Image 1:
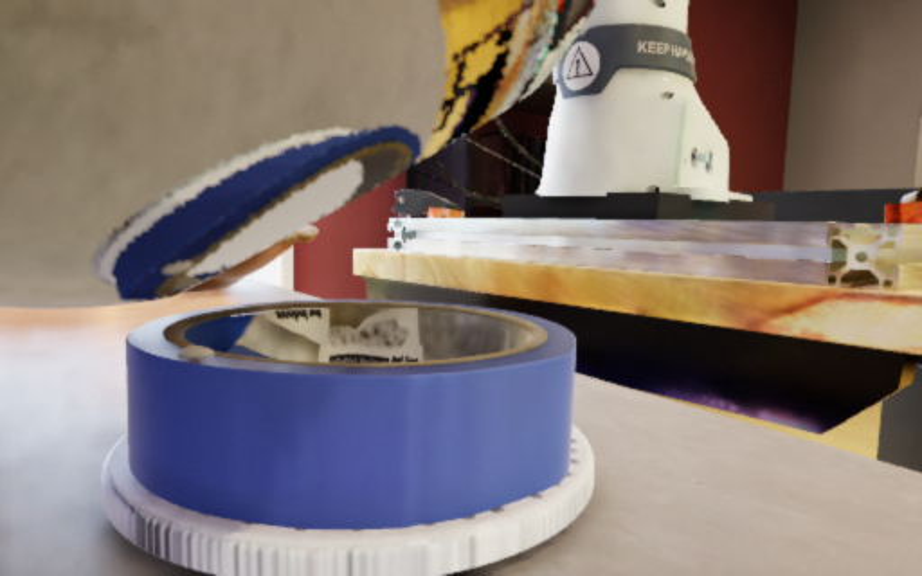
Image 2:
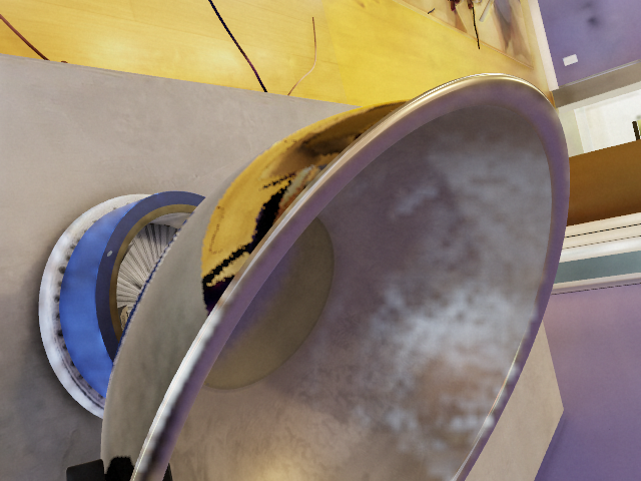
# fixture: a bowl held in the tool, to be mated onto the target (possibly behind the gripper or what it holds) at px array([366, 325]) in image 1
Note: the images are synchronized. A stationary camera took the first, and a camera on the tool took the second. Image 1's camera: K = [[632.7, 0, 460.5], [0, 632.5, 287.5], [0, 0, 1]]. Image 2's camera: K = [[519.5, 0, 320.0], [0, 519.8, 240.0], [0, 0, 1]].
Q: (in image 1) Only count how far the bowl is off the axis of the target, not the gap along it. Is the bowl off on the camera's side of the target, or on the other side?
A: the camera's side
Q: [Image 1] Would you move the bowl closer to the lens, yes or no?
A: No
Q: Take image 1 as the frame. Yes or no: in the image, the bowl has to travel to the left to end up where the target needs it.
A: No
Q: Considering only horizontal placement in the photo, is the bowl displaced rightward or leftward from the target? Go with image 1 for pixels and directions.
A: It's displaced leftward.
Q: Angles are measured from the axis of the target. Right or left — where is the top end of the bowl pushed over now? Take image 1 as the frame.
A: It is pushed over to the left.
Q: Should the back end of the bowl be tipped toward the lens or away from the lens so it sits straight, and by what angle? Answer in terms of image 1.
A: Away from the lens, 5°
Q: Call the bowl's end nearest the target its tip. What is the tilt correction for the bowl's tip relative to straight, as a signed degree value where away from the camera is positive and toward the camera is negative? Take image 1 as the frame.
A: -5°
